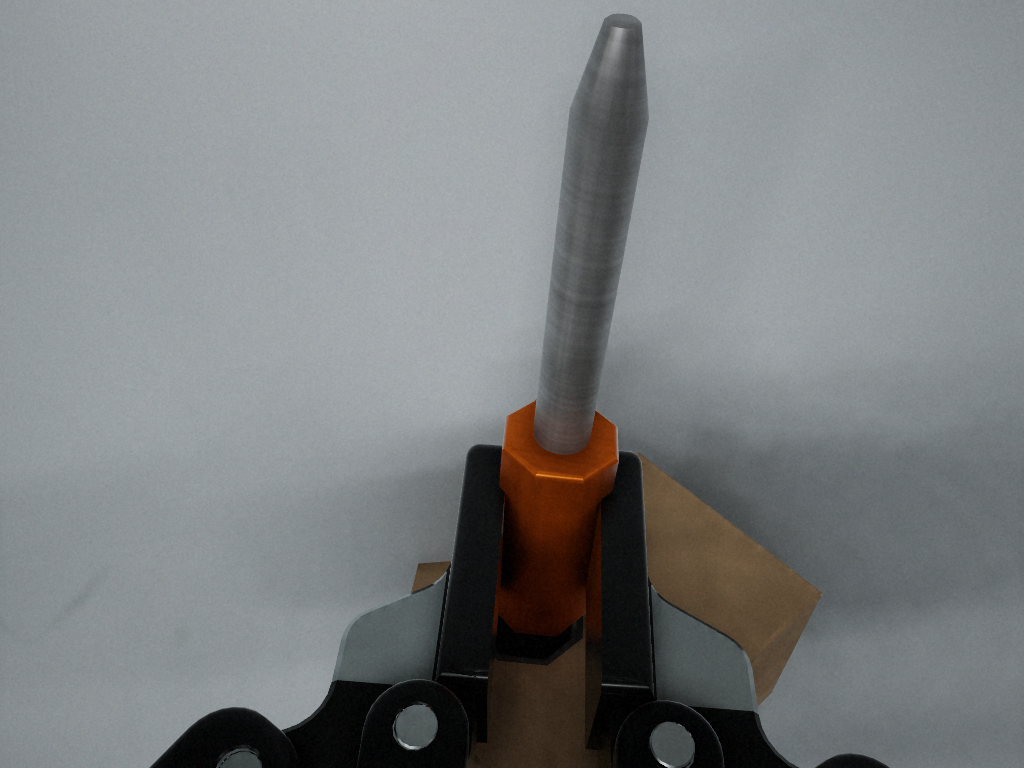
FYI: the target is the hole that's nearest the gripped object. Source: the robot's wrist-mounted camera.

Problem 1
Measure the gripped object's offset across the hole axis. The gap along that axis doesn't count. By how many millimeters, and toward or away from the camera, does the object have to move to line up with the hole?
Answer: 1.9 mm toward the camera.
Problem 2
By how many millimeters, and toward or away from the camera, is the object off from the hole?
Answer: 1.9 mm away from the camera.
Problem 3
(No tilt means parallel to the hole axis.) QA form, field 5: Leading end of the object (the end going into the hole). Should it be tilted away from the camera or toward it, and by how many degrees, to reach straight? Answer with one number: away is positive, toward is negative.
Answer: -2°
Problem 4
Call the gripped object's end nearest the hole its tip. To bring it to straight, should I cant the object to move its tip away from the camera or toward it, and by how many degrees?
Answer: Tip toward the camera, 2°
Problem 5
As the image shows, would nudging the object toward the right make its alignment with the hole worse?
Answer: Yes
